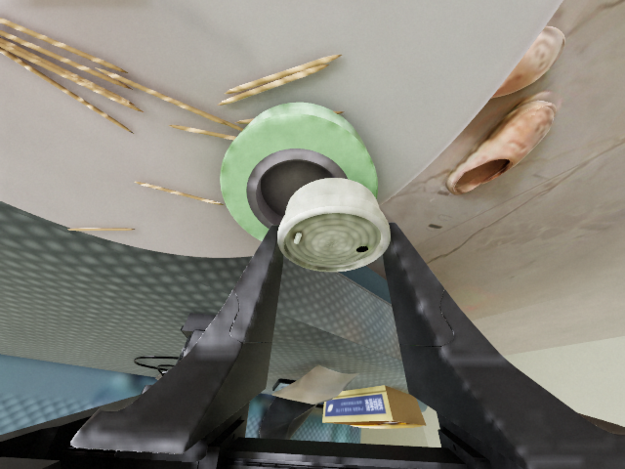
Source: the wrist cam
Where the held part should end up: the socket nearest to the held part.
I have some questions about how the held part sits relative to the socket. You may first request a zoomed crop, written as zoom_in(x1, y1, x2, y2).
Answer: zoom_in(220, 70, 470, 320)
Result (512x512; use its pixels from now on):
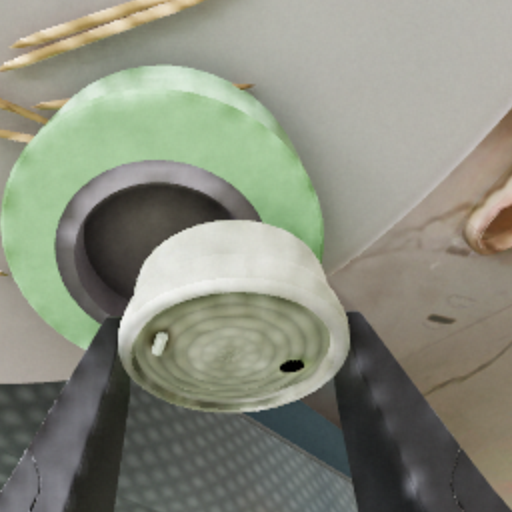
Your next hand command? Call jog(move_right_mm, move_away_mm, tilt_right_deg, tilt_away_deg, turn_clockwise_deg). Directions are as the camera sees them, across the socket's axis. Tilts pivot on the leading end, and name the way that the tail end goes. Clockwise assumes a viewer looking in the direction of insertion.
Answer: jog(-18.0, 4.3, 0, -8, 0)
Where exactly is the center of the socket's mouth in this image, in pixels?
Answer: (163, 269)
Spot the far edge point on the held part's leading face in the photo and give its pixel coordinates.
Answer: (221, 350)
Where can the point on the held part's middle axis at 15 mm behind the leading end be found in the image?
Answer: (230, 344)
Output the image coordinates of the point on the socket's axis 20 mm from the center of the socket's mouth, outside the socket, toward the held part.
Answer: (157, 313)
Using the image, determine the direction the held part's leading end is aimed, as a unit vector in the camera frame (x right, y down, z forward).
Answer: [0.03, -0.79, 0.61]
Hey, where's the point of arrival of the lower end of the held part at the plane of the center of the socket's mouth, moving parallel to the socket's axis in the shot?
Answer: (225, 258)
